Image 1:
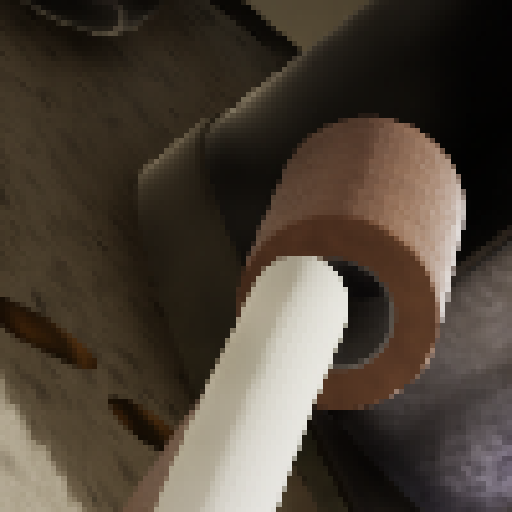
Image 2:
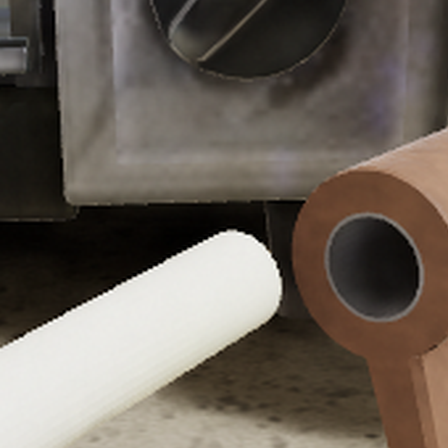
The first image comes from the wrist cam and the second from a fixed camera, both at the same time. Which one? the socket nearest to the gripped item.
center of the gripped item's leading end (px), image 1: [303, 297]
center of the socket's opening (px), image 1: [337, 314]
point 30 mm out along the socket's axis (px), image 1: [307, 409]
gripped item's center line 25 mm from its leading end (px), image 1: [259, 386]
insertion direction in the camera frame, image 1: [0.14, -0.31, 0.94]
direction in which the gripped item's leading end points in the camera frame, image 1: [0.20, -0.34, 0.92]
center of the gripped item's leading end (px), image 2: [250, 272]
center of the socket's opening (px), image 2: [372, 268]
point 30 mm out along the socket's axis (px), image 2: [199, 358]
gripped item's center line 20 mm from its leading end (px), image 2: [119, 346]
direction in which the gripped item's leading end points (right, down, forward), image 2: [0.64, -0.42, 0.65]
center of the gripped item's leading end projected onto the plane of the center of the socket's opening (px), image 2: [325, 237]
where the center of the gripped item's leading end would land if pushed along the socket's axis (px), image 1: [317, 257]
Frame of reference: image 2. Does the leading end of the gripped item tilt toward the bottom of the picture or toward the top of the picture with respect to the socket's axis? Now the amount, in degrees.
3.0 degrees up
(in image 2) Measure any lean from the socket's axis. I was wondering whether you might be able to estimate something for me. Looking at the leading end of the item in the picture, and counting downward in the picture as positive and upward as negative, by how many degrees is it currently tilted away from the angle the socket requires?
-3.0°
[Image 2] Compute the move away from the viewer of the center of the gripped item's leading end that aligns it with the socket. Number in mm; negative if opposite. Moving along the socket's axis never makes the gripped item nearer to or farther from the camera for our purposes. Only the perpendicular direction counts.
-3.9
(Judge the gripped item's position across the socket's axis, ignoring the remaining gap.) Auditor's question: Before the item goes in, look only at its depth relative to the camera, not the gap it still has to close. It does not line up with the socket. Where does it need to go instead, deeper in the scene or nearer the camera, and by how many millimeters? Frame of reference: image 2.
Nearer the camera, 3.9 mm
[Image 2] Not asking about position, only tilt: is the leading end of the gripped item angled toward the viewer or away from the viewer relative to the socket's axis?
toward
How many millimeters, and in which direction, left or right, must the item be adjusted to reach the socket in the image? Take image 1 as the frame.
3.8 mm, right
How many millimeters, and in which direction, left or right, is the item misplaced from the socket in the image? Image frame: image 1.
3.8 mm, left
